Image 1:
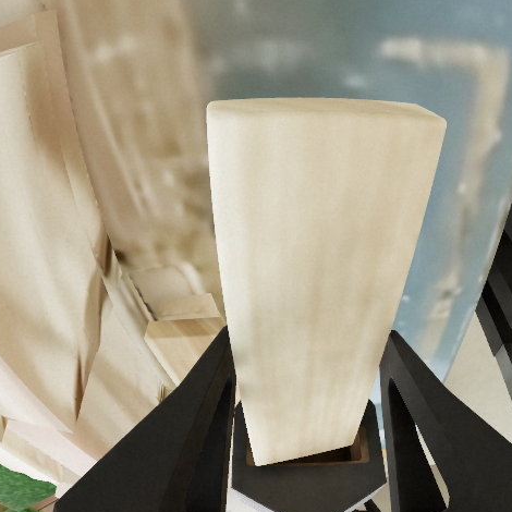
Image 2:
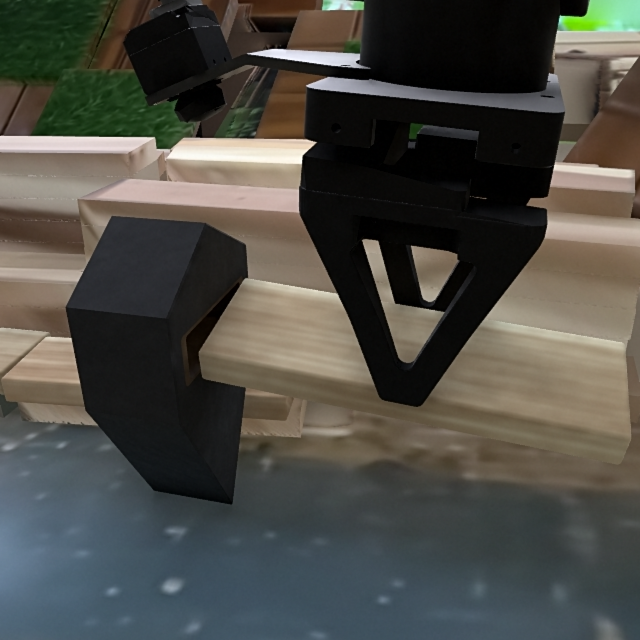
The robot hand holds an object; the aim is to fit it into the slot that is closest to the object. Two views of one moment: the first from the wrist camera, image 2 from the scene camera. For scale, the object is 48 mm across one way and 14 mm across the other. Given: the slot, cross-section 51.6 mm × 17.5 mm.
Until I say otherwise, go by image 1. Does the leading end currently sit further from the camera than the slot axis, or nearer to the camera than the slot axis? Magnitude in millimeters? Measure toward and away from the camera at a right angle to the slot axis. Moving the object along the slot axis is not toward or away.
further, 0.1 mm

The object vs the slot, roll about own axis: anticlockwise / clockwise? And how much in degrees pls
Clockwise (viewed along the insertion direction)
anticlockwise, 13°

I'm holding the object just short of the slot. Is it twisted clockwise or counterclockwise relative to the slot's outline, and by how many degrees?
Counterclockwise, 13 degrees.

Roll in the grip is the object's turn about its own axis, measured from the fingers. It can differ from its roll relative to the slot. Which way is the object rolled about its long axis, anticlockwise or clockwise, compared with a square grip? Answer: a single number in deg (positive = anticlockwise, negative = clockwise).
15

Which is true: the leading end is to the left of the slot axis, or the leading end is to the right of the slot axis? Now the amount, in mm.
left, 2.7 mm

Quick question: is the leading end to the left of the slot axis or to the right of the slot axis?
left

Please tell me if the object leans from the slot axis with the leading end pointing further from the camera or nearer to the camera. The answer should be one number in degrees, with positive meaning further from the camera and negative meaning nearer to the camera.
-4

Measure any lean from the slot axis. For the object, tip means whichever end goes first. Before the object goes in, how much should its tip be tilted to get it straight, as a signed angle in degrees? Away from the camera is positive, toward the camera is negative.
+4°
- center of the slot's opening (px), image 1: (307, 446)
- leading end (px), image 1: (302, 444)
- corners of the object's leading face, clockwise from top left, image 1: (250, 441), (344, 421), (353, 445), (256, 467)
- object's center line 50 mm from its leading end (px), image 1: (305, 389)
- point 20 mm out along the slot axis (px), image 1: (309, 431)
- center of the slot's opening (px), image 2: (216, 327)
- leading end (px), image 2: (223, 325)
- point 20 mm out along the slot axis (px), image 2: (265, 332)
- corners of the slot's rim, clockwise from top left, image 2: (239, 281), (242, 319), (190, 380), (185, 337)
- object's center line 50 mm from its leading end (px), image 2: (348, 348)
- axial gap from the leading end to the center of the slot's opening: 1.9 mm
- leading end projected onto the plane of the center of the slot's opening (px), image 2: (219, 325)
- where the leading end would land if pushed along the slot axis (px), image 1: (302, 445)
